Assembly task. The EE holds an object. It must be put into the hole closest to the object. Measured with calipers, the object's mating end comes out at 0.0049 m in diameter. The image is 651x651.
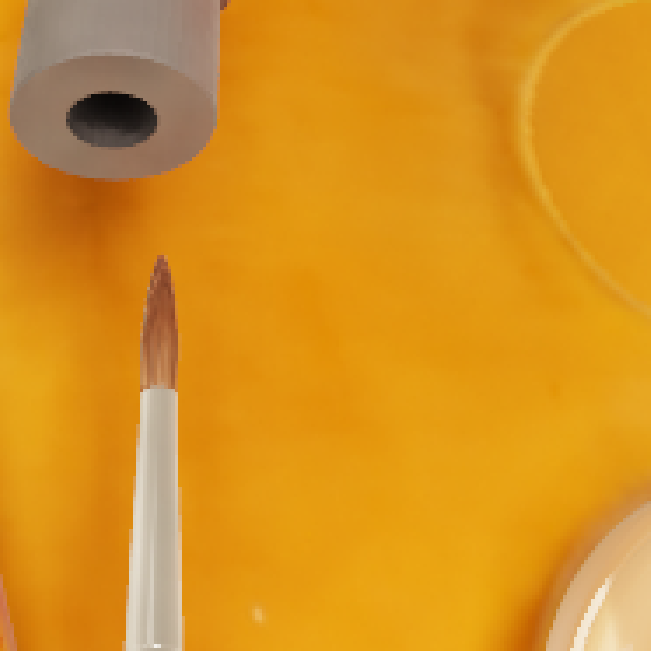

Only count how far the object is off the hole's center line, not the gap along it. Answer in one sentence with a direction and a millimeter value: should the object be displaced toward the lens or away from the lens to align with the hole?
It should be displaced 16 mm toward the lens.
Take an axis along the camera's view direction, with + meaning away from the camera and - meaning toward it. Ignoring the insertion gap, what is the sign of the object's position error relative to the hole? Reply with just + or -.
+
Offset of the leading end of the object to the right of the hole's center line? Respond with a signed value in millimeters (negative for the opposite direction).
6
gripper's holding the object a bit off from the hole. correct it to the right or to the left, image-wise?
to the left
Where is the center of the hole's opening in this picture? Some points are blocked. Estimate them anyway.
[112, 121]
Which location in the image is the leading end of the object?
[162, 255]
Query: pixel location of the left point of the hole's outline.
[66, 120]
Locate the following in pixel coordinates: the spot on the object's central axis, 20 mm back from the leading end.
[158, 406]
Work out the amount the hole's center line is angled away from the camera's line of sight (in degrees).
46
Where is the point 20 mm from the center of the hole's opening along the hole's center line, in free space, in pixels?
[99, 267]
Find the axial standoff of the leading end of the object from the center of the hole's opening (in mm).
6
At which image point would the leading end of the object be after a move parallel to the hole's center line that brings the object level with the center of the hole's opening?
[164, 213]
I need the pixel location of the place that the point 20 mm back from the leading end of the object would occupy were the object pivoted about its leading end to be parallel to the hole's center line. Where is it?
[154, 404]
